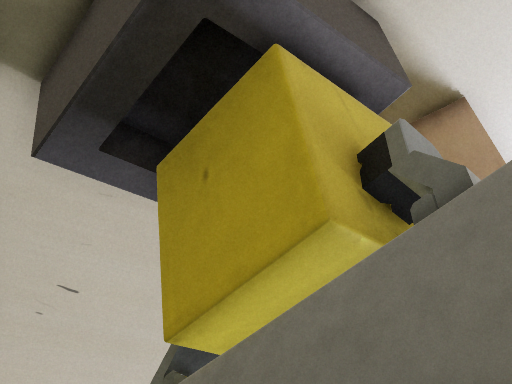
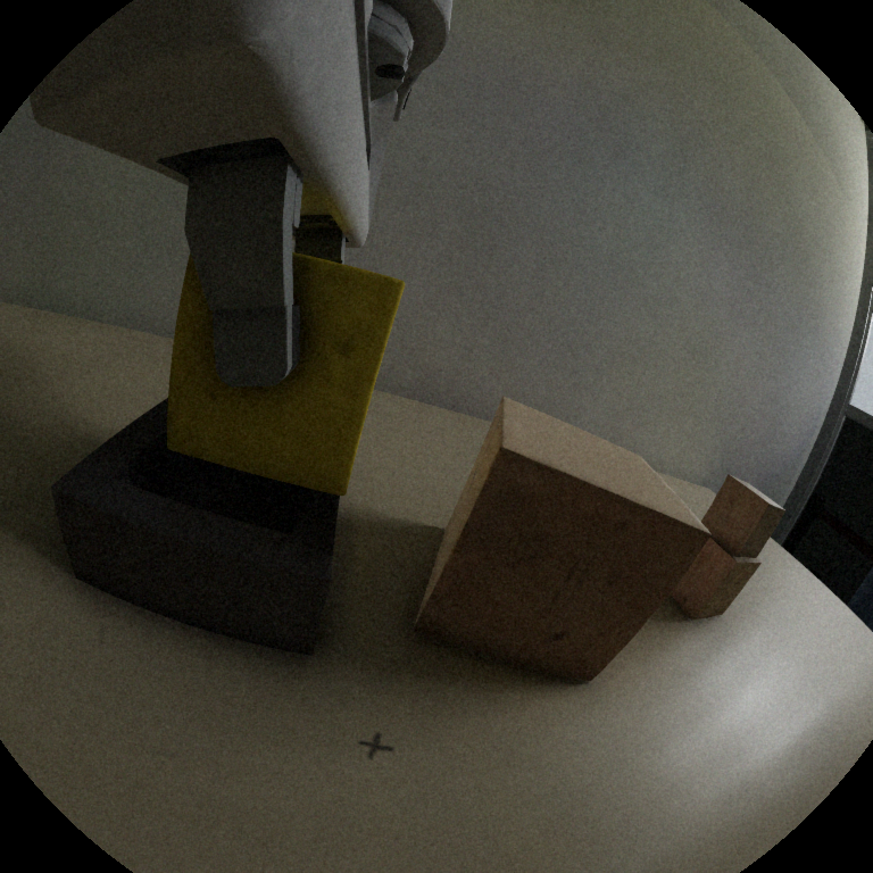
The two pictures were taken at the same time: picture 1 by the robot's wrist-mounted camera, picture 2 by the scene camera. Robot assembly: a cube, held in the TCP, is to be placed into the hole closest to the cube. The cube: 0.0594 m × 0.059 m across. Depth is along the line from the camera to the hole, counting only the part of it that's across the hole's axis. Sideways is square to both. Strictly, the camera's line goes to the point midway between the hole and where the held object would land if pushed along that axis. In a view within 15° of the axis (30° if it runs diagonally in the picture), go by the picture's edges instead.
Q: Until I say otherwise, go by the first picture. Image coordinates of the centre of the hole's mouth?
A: (224, 128)
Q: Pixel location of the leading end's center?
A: (279, 147)
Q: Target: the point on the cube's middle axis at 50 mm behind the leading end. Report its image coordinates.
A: (311, 273)
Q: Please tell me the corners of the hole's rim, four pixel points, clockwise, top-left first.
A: (204, 16), (348, 107), (238, 205), (97, 149)
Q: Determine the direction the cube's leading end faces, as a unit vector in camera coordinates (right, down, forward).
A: [-0.15, -0.75, 0.65]
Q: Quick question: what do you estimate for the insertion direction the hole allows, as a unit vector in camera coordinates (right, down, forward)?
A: [-0.16, -0.76, 0.63]
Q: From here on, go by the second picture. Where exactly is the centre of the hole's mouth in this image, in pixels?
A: (226, 459)
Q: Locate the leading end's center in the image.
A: (274, 436)
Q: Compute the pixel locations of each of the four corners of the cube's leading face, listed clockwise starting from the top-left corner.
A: (165, 450), (231, 395), (356, 427), (345, 498)
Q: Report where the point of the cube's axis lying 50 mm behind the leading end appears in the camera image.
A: (303, 300)
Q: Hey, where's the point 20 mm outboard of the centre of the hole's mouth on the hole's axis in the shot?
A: (232, 408)
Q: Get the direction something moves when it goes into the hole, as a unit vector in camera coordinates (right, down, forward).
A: [-0.33, 0.88, 0.33]
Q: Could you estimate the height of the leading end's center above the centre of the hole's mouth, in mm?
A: 9.5 mm
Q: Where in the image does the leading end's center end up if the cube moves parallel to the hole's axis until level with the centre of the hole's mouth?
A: (271, 458)
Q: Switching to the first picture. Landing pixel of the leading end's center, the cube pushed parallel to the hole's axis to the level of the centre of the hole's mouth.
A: (274, 128)
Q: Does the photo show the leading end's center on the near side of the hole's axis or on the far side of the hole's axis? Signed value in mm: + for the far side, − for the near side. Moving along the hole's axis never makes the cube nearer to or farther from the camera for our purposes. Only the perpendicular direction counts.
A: 5.3
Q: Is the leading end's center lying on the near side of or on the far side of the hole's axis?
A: far side
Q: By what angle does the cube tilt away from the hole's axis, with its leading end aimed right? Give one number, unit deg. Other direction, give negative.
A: 1
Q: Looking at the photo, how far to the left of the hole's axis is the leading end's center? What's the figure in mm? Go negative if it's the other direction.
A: -16.8
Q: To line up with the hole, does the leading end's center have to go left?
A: yes
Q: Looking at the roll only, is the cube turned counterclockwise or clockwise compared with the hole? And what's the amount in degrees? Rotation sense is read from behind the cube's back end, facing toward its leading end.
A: clockwise, 1°
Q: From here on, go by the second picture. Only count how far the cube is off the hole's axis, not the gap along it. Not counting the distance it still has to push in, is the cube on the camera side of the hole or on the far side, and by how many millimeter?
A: On the far side, 5.5 mm.
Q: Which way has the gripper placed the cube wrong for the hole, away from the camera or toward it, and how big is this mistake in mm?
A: Away from the camera, 5.5 mm.
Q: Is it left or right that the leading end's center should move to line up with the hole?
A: left
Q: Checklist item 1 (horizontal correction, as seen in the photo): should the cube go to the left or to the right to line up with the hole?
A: Left
